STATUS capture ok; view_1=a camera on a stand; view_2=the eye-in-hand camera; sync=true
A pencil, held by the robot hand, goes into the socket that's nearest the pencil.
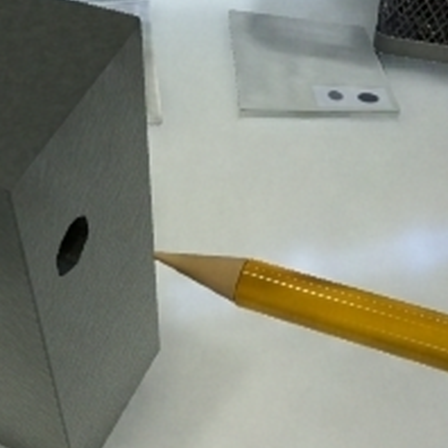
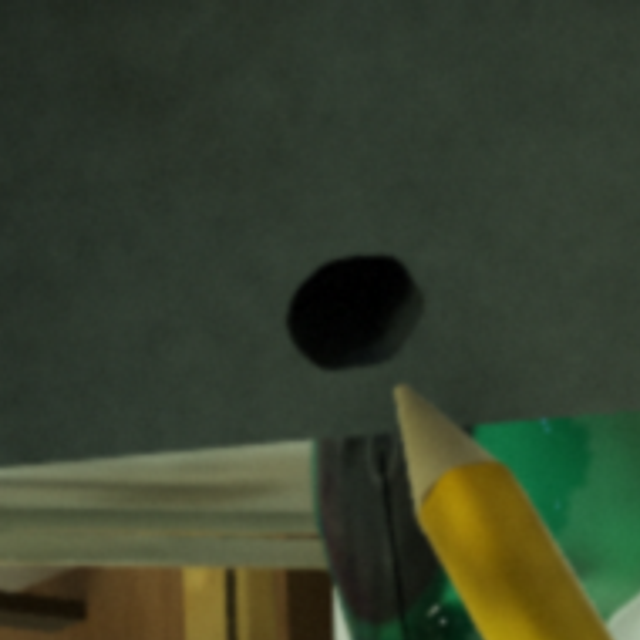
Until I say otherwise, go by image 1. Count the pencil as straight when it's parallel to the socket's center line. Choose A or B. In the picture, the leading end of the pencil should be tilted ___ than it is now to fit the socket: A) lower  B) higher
B

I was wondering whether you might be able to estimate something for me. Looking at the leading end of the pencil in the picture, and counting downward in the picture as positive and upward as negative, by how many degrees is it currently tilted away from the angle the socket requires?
+4°

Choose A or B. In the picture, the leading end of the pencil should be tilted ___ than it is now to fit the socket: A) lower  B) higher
B

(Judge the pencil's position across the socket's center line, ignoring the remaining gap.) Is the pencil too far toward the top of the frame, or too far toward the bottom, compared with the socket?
Too far toward the top

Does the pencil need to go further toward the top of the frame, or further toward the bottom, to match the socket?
Further toward the bottom

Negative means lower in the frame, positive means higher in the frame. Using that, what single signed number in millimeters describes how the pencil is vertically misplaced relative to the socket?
+3 mm
